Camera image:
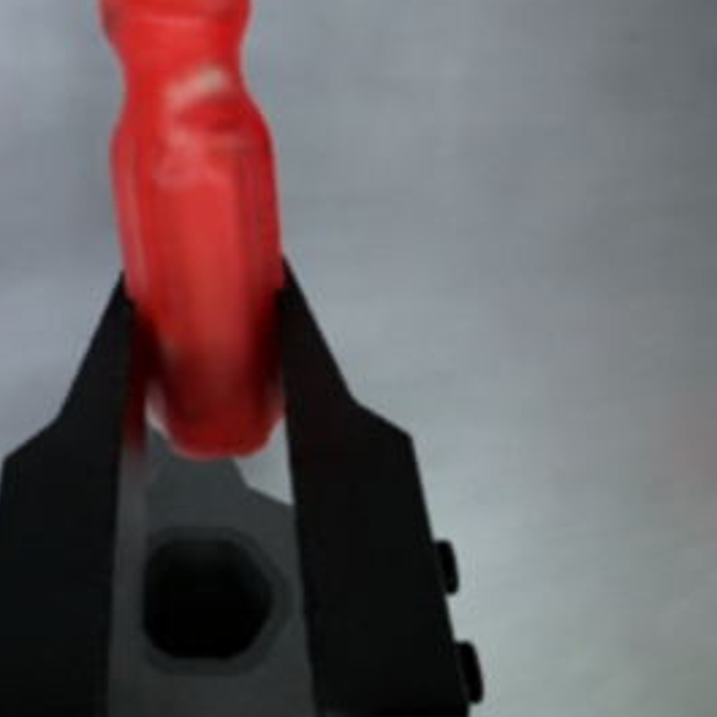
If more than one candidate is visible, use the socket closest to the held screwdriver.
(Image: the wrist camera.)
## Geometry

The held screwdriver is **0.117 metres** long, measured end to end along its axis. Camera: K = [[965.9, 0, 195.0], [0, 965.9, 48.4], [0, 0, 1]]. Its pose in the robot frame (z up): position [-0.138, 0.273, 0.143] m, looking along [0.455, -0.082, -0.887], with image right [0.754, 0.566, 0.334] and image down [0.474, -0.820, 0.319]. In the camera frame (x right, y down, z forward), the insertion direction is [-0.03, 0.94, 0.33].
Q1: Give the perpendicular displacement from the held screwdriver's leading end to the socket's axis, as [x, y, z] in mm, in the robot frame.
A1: [-1.4, -1.0, -0.1]
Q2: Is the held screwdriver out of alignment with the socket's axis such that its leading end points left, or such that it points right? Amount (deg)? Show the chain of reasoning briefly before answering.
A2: Leading end at x=220, y=426
50 mm back along its center line: x=185, y=101
If it were straight, that would be at x=237, y=100
The difference has a component of 51.9 px left
At about 7.99 px/mm, that's 51.9 / 7.99 = 6.5 mm
Its rear end leans asin(6.5 / 50) = 7° that way, so its leading end points right
Answer: Right, 7°
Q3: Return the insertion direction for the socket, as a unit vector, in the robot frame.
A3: [0.57, -0.82, 0.00]
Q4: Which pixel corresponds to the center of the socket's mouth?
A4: x=201, y=594
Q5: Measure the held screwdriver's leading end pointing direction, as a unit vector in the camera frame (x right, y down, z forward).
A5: [0.10, 0.94, 0.32]
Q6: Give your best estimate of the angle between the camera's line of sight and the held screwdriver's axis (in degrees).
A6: 50°
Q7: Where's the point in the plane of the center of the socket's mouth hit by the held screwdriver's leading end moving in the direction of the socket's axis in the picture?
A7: x=212, y=592
